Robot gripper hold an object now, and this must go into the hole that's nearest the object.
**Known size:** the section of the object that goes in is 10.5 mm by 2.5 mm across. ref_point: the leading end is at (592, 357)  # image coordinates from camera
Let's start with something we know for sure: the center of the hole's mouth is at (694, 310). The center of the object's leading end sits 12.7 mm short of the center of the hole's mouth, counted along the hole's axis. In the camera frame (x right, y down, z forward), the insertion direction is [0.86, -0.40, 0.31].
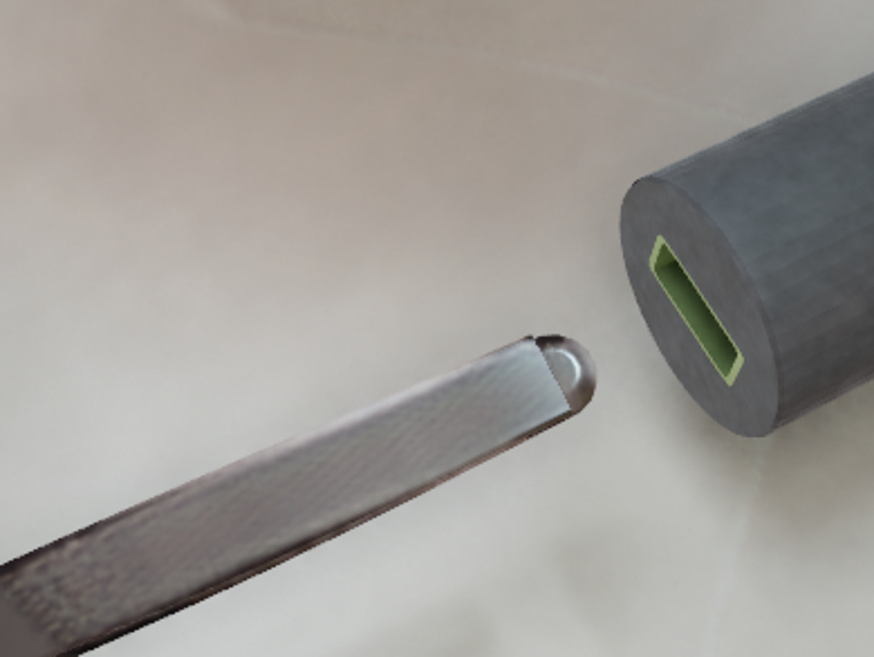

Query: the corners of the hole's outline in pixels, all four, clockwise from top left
(663, 240), (739, 353), (726, 380), (652, 270)

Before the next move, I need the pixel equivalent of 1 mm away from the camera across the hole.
3.6

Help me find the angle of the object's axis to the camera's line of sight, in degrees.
80°

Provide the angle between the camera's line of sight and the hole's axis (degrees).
68°

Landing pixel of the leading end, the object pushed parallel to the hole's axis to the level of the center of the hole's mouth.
(694, 306)

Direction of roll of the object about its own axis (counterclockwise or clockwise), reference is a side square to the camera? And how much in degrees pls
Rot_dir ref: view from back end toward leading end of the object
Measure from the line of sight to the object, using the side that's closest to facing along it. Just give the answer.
counterclockwise, 19°

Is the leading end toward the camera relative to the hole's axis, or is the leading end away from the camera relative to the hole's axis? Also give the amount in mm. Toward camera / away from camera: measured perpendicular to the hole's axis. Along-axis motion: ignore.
0 mm

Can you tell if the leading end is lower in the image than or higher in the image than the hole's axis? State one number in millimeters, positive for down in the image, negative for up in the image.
0

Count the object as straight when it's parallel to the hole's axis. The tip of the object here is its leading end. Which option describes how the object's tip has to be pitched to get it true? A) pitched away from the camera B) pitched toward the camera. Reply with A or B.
A
